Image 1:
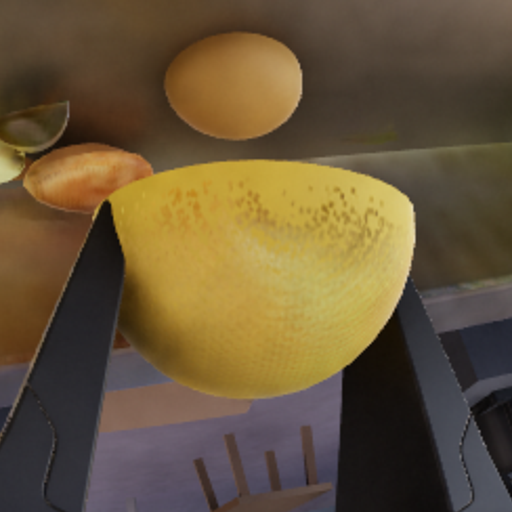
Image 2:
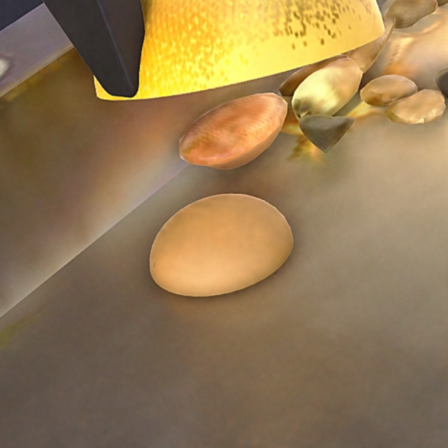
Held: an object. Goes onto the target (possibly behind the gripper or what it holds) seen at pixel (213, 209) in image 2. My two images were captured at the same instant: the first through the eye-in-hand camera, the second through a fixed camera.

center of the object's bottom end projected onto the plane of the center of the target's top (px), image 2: [249, 197]
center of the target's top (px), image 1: [247, 119]
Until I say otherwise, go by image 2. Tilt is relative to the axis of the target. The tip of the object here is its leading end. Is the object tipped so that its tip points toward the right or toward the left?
Its tip points toward the right.
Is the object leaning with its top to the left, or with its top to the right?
Top to the left
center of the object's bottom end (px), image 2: [230, 64]
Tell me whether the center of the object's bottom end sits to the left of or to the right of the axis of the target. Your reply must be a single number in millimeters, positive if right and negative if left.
8
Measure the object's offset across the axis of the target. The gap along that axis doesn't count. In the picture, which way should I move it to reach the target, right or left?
left
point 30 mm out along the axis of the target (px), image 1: [283, 232]
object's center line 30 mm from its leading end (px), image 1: [249, 397]
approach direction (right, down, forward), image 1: [-0.18, -0.81, 0.56]
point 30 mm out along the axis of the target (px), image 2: [191, 87]
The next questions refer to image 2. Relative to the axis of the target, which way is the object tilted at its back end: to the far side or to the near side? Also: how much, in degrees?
far side, 19.1 deg
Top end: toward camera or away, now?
away
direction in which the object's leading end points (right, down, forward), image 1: [0.06, -0.93, 0.36]
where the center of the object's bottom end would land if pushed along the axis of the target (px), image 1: [217, 106]
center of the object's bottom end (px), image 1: [254, 232]
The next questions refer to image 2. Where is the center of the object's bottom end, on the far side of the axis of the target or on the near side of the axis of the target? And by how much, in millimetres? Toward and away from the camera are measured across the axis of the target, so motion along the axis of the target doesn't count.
far side, 2 mm
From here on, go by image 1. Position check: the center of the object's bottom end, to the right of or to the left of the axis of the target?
left
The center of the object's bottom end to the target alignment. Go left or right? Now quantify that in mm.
right, 5 mm
